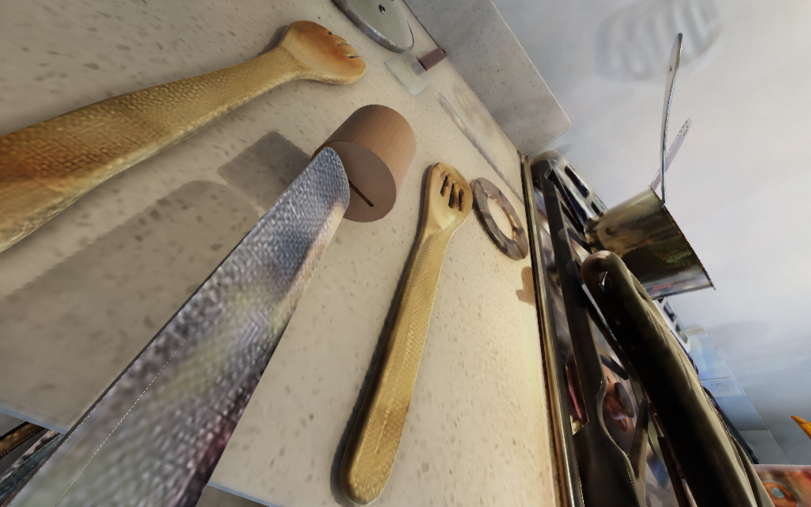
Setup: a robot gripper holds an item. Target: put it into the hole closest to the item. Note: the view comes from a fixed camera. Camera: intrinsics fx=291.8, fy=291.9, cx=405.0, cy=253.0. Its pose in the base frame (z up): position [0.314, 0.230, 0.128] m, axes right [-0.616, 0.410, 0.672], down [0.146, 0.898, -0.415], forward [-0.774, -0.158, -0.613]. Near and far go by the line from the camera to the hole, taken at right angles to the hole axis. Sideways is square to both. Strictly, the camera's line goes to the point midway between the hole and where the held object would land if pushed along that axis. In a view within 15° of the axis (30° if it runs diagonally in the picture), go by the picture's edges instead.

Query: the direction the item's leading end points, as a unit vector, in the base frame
[-0.72, -0.68, -0.09]
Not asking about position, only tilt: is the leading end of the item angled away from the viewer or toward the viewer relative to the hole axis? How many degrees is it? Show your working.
If it were straight, the item would be seen about 37° from end-on
It's seen about 32° from end-on
Its tail end leans 37 - 32 = 5° toward the viewer, so its leading end points away from the viewer
Answer: Away, 5°
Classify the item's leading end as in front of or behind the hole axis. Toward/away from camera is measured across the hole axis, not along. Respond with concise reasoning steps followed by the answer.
Leading end at [342, 167], hole at [352, 186]
Gap along the axis ≈ 3.4 mm
Pushed straight in, it lands at [345, 163]
Its miss has a component of 13.9 px toward the viewer
Scale that way ≈ 1.75 px/mm
Offset = 13.9 / 1.75 = 7.9 mm
Answer: In front
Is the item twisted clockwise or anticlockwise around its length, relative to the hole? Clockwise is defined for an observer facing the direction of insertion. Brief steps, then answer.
Across its leading end, its midline runs from [336, 151] to [348, 182]
Matched to the hole, that would run from [329, 154] to [355, 179]
So it's rolled about 28° clockwise
Answer: Clockwise
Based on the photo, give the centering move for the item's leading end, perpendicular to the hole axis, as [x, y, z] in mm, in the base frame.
[-5.7, 6.9, -7.0]
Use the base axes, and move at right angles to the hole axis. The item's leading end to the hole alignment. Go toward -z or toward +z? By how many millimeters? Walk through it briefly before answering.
Move to the right ≈ 8.1 mm, along [-0.63, 0.77, 0.11]
Move away from the viewer ≈ 7.9 mm, along [-0.07, 0.08, -0.99]
z: 8.1 × 0.11 + 7.9 × -0.99 = -6.9 mm
Answer: -z, 6.9 mm
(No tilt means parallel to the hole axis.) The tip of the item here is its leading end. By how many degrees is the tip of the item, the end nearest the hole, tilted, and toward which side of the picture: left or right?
4° to the left
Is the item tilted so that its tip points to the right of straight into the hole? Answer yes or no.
no
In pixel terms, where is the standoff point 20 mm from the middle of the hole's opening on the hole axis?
[335, 210]
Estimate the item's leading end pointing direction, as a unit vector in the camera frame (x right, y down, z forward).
[0.11, -0.68, 0.72]
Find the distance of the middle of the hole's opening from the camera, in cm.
14.4 cm
